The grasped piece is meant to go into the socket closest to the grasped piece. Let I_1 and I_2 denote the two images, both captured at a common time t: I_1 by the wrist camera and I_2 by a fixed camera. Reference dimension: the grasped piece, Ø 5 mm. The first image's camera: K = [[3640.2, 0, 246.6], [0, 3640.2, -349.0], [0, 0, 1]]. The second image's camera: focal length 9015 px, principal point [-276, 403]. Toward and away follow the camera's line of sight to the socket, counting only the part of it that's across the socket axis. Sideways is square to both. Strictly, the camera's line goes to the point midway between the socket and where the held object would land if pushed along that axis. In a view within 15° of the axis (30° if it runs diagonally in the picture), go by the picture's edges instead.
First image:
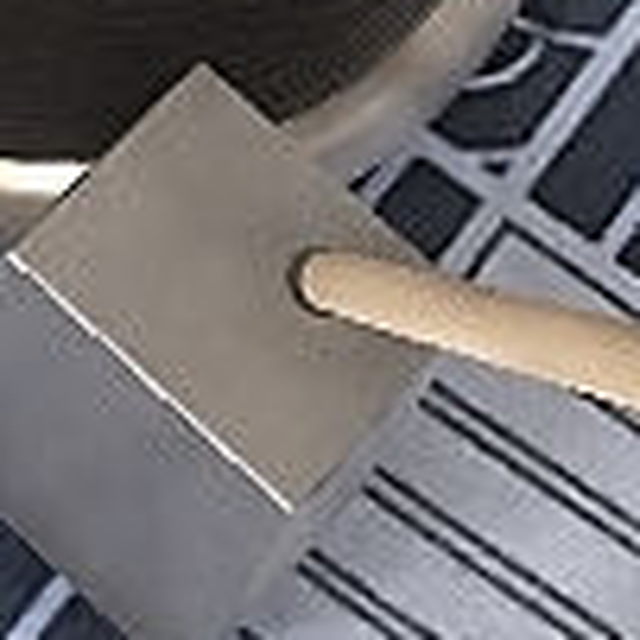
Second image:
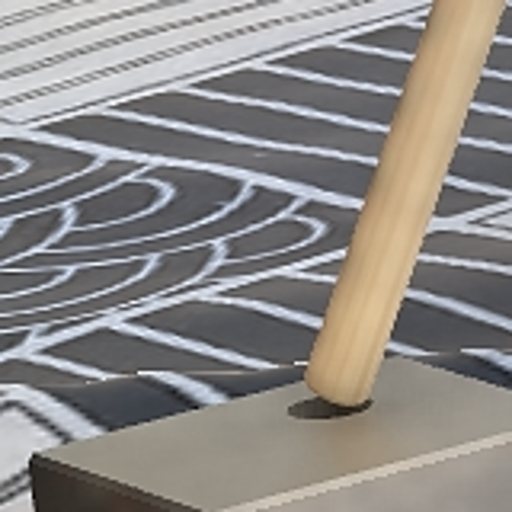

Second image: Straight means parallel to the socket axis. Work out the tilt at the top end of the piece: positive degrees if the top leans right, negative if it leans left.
+23.4°

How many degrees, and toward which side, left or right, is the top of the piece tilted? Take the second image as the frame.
23.4 degrees, right

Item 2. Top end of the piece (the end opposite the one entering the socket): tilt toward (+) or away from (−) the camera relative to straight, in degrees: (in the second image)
8.4°

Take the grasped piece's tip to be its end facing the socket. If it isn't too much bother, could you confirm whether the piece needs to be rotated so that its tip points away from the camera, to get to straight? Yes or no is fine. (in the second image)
No
